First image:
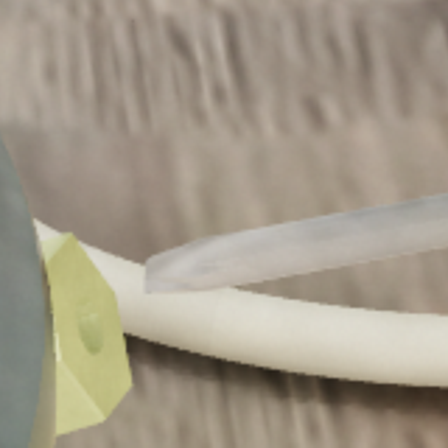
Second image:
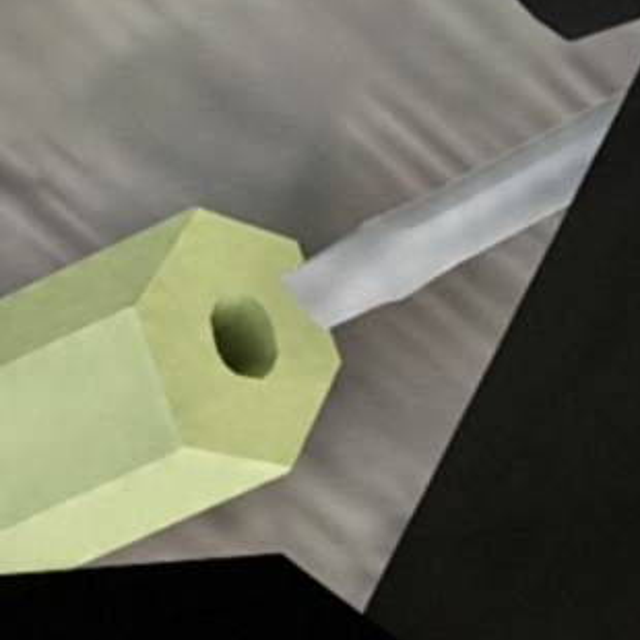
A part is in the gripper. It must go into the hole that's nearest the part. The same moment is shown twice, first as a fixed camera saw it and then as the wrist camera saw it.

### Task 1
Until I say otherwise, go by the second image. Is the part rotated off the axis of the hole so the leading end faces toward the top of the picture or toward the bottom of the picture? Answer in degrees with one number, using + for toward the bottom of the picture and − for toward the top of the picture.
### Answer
3
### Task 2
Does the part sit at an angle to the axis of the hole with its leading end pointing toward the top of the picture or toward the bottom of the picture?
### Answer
Down
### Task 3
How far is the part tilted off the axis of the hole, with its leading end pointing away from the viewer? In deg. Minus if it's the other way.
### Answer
-7
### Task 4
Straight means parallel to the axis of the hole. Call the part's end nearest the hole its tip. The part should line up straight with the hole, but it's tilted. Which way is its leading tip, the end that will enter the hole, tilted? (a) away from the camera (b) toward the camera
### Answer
b
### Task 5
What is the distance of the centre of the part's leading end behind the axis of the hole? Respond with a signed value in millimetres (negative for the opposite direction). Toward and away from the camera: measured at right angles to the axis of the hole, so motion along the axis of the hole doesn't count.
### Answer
-3.5
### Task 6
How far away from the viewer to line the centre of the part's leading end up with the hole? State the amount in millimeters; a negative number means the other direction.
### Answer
3.5
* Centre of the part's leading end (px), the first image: (145,275)
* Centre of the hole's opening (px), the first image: (89,325)
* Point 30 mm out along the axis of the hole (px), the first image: (333,252)
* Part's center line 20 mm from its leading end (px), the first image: (317,244)
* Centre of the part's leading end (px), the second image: (302,303)
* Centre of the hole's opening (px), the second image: (244,335)
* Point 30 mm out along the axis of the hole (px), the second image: (568,187)
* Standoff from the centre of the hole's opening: 8.3 mm
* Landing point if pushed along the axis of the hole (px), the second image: (212,345)
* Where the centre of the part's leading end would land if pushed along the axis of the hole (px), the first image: (78,296)
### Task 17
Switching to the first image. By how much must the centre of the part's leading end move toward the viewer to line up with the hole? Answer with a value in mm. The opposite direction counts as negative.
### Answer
-0.4
